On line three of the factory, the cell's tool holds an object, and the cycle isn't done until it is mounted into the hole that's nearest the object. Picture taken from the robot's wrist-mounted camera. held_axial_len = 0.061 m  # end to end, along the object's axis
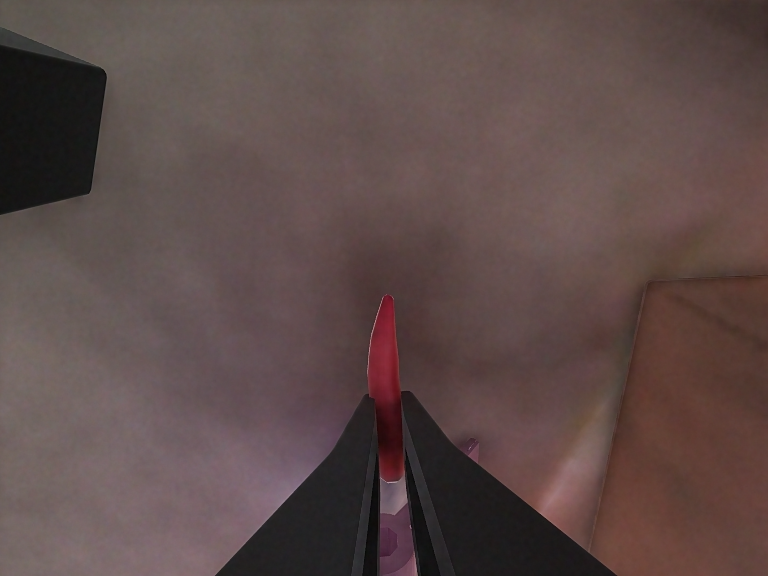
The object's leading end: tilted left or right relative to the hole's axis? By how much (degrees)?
1° right
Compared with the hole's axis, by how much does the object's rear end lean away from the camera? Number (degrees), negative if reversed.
-2
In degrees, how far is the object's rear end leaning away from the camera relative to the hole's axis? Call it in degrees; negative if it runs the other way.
-2
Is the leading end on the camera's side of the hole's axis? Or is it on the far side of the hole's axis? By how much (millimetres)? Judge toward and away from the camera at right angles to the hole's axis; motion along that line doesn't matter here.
3.1 mm to the camera's side
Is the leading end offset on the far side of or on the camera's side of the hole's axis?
camera's side
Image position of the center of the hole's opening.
[382, 541]
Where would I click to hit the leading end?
[392, 478]
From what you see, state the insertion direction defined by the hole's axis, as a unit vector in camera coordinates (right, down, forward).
[0.04, 0.93, 0.37]
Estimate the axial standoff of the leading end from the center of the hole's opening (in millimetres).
31.1
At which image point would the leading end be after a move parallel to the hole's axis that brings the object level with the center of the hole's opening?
[395, 549]
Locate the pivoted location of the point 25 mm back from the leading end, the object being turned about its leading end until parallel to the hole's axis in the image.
[389, 410]
